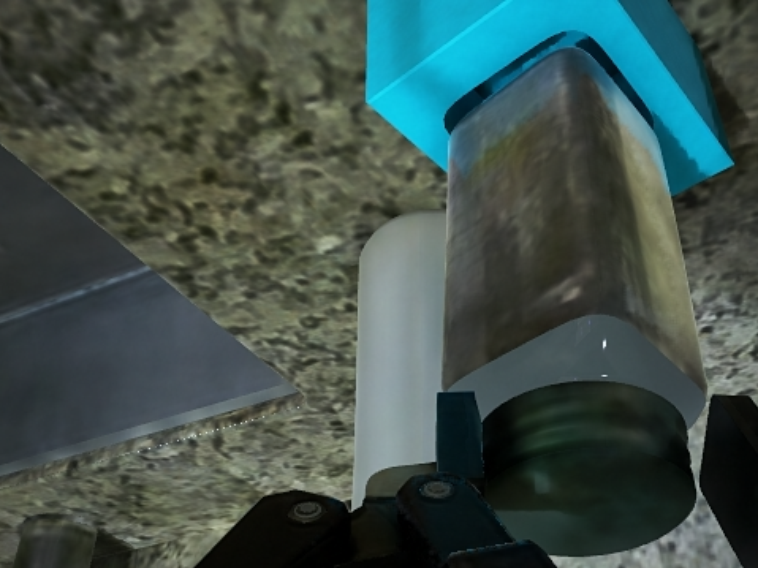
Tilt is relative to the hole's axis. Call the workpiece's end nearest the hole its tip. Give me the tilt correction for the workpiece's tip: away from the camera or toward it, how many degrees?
Toward the camera, 6°
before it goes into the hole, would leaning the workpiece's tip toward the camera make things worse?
no
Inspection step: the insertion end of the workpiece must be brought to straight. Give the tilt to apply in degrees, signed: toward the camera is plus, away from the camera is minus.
6°
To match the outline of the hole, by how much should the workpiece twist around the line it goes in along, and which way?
Clockwise, 3°.
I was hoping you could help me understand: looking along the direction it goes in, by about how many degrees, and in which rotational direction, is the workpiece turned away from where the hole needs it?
3° counterclockwise
